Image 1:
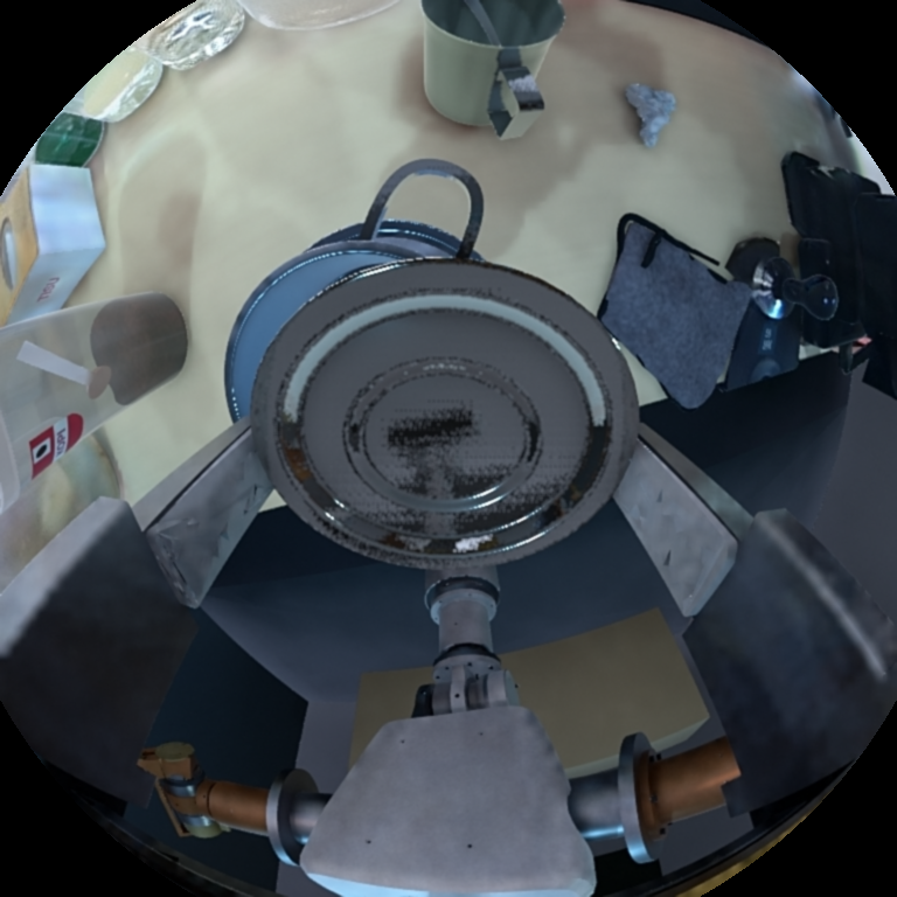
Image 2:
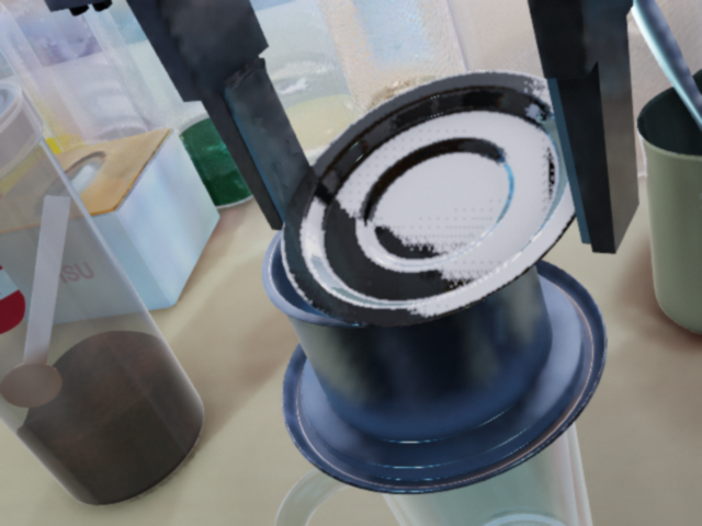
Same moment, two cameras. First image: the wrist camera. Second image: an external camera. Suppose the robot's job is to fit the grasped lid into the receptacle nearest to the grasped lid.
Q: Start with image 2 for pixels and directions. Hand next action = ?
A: Swing the grasped lid's tail end 9.4 degrees right and 10.0 degrees farther from the camera, pivoting on its leading end. Shift the grasped lid 0.0128 m left and 0.0166 m farther from the camera. Then slide it straight in.
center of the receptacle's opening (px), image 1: [354, 398]
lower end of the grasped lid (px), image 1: [443, 443]
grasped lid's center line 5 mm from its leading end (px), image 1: [443, 460]
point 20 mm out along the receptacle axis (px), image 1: [330, 435]
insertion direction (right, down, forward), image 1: [-0.02, -0.46, 0.89]
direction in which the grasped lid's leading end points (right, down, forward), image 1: [0.01, -0.65, 0.76]
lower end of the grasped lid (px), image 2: [437, 206]
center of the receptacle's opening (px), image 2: [389, 229]
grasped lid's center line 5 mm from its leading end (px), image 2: [429, 192]
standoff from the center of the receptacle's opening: 0.0122 m
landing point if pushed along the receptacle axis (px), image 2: [451, 248]
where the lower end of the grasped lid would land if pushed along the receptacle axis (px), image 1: [443, 419]
